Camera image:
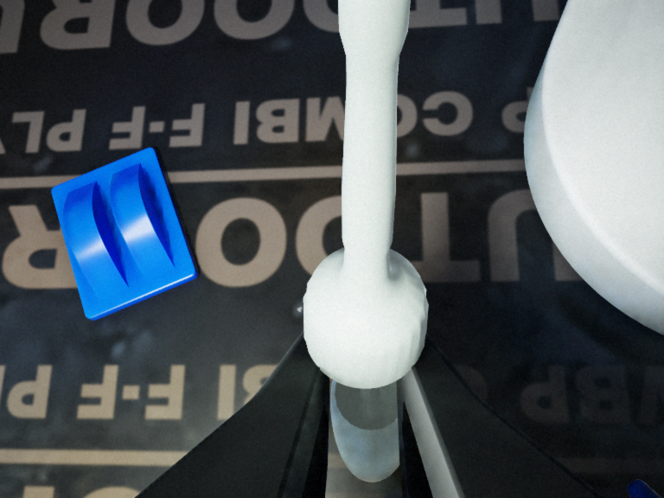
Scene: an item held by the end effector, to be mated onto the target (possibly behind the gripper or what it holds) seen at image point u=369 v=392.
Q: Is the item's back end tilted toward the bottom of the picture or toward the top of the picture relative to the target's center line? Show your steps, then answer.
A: Bottom at (364, 331)
50 mm back along its center line: (371, 77)
If it were straight, that would be at (325, 228)
The difference has a component of 159.4 px toward the top of the picture
At about 11.71 px/mm, that's 159.4 / 11.71 = 13.6 mm
Its back end leans asin(13.6 / 50) = 16° that way, so its bottom points toward the bottom of the picture
Final answer: up
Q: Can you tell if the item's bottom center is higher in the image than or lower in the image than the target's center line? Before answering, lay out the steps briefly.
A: Bottom at (364, 331), target at (369, 392)
Gap along the axis ≈ 26.3 mm
Pushed straight on, it lands at (372, 352)
Its miss has a component of 39.9 px toward the top of the picture
Scale that way ≈ 5.38 px/mm
Offset = 39.9 / 5.38 = 7.4 mm
Final answer: higher
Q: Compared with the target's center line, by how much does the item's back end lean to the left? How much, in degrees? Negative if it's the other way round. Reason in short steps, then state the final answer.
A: Bottom at (364, 331)
50 mm back along its center line: (371, 77)
If it were straight, that would be at (325, 228)
The difference has a component of 45.9 px to the right
At about 12.77 px/mm, that's 45.9 / 12.77 = 3.6 mm
Its back end leans asin(3.6 / 50) = 4° that way, so its bottom points to the left
Final answer: -4
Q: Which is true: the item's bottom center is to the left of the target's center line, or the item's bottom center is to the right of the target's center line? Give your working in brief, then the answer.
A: Bottom at (364, 331), target at (369, 392)
Gap along the axis ≈ 26.3 mm
Pushed straight on, it lands at (372, 352)
Its miss has a component of 3.5 px to the right
Scale that way ≈ 5.31 px/mm
Offset = 3.5 / 5.31 = 0.7 mm
Final answer: right
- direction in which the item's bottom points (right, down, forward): [0.03, 0.53, 0.85]
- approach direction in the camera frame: [0.11, 0.28, 0.95]
